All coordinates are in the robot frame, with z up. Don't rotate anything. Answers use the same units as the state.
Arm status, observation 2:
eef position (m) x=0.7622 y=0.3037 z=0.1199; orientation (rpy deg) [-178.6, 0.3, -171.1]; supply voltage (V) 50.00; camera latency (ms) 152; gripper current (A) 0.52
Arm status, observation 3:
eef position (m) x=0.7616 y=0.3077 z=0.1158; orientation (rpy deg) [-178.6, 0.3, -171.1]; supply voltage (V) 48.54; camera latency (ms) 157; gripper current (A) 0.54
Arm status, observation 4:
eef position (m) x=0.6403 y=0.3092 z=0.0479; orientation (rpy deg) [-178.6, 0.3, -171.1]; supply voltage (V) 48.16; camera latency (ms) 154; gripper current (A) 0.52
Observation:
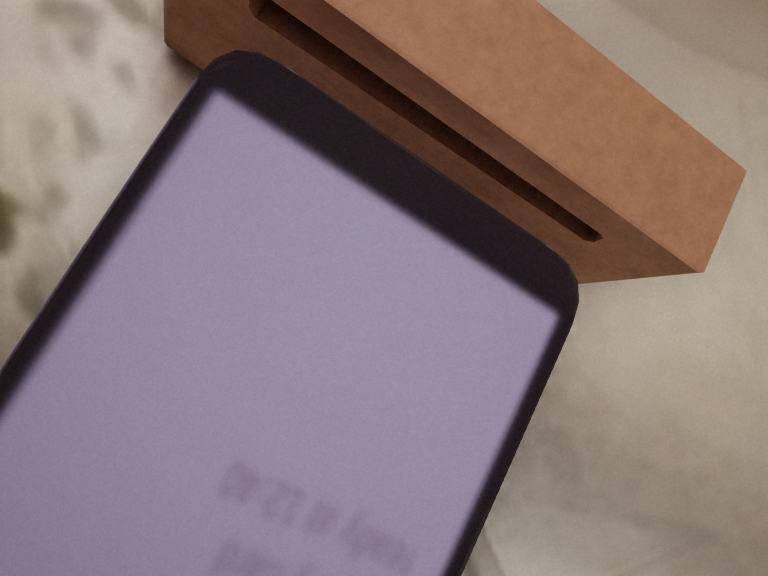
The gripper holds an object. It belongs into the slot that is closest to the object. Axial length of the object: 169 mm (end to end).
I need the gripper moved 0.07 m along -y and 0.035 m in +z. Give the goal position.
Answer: x=0.6403 y=0.2392 z=0.0829
